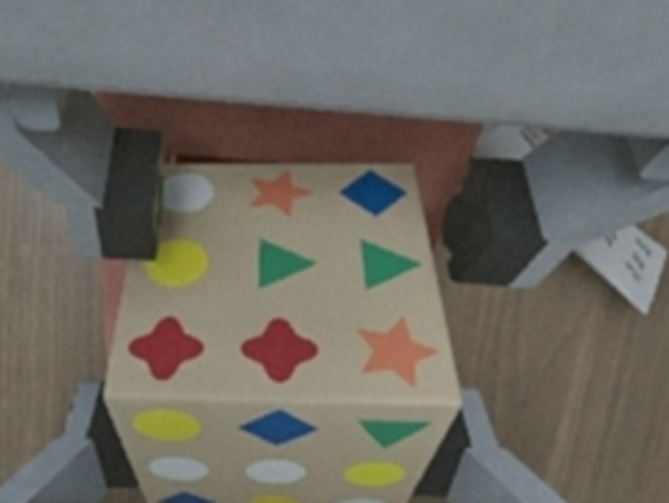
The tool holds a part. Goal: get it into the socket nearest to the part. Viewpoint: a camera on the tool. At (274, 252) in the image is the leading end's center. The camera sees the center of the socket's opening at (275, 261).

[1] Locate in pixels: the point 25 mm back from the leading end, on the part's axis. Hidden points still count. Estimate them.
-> (275, 336)

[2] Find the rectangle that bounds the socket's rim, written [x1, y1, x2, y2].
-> [164, 153, 412, 345]

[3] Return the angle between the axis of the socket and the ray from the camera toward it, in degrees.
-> 37

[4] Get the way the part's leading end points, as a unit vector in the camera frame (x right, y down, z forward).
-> [0.05, -0.80, 0.59]

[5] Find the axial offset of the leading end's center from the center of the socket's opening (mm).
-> 10.2

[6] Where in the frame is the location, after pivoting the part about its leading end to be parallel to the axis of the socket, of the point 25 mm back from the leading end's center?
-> (282, 320)

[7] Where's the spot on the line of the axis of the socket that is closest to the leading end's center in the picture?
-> (278, 285)

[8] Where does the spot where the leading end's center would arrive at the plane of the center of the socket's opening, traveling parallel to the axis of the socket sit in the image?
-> (272, 229)

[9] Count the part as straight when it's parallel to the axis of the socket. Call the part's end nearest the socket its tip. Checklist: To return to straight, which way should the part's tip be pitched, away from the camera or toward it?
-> The tip should be pitched 12° away from the camera.

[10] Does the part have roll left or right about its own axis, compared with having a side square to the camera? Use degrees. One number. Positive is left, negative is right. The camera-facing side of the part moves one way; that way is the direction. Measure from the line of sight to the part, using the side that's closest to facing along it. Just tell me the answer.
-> -1

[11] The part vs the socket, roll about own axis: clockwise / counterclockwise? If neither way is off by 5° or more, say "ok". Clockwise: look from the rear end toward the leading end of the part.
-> counterclockwise

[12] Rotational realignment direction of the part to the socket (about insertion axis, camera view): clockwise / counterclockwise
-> clockwise

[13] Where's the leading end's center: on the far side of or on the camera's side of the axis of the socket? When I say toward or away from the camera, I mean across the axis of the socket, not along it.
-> camera's side

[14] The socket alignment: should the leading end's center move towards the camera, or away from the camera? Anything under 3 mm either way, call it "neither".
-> away

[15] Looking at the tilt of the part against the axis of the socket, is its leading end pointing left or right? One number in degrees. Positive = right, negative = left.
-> 4

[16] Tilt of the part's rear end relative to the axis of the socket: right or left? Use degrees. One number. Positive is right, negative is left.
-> -4

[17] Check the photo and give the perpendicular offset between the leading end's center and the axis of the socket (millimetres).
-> 10.4
